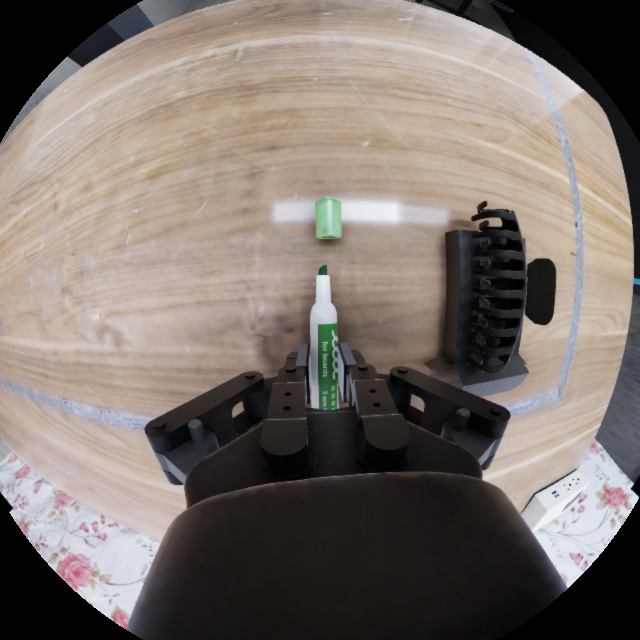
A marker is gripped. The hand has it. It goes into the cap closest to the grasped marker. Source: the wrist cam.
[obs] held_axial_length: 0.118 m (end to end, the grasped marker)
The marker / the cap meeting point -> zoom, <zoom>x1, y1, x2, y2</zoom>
<zoom>280, 210, 380, 310</zoom>
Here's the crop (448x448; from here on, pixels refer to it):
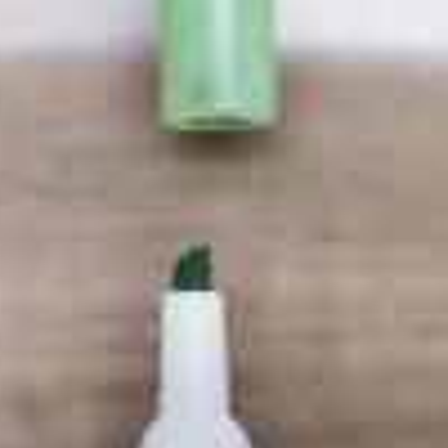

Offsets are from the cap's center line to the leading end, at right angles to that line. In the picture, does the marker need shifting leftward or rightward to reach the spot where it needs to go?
It needs shifting rightward.

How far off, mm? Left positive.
3 mm

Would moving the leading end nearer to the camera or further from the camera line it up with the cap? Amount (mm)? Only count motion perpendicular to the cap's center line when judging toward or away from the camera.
Unclear from this view: somewhere between 5 mm nearer and 15 mm further. I'd look again from closer, or from another side.

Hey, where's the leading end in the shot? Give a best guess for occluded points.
x=197, y=244

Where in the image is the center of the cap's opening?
x=219, y=122

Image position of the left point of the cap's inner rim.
x=184, y=123

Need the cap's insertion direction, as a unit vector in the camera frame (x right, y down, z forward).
[-0.02, -0.98, -0.19]

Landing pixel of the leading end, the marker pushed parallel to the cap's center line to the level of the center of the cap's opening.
x=194, y=116

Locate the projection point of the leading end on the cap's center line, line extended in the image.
x=222, y=245
